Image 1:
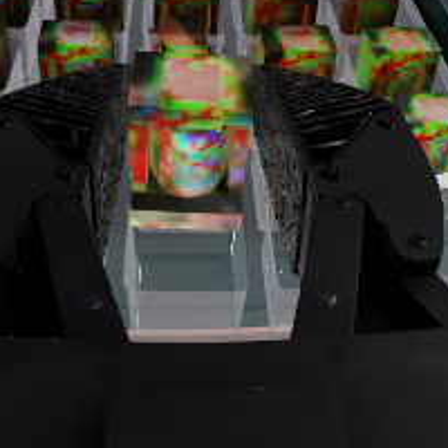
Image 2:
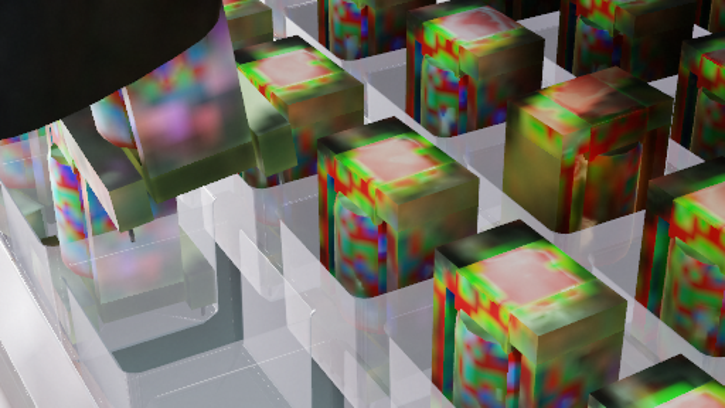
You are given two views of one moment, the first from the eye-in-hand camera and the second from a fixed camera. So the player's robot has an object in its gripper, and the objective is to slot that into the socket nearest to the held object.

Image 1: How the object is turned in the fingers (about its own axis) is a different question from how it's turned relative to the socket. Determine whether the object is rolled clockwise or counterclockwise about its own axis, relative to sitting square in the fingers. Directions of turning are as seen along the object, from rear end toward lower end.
Clockwise
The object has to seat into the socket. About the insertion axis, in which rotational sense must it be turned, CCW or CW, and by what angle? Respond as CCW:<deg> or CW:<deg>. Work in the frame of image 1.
CCW:2
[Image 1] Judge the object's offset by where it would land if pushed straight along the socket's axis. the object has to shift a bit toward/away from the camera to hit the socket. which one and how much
toward, 2.2 mm
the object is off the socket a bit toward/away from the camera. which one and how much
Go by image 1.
away, 2.2 mm
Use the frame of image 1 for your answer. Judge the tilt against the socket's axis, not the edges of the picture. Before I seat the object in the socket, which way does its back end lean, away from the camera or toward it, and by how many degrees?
Toward the camera, by 8 degrees.
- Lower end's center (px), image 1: (186,190)
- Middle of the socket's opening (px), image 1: (186,242)
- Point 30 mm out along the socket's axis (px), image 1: (188,184)
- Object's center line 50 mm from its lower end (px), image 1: (191,85)
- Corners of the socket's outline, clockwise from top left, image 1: (129,198), (242,199), (251,290), (123,289)
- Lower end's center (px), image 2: (185,180)
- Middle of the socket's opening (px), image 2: (185,290)
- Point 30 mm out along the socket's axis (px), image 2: (174,160)
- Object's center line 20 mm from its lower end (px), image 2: (163,91)
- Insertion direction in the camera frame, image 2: [0.01, 0.85, 0.52]
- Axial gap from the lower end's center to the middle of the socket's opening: 24.8 mm
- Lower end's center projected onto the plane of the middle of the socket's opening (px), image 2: (195,286)
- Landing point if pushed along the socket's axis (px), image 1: (185,237)
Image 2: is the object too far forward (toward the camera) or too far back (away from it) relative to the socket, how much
too far back, 1.1 mm
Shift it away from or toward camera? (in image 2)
Toward
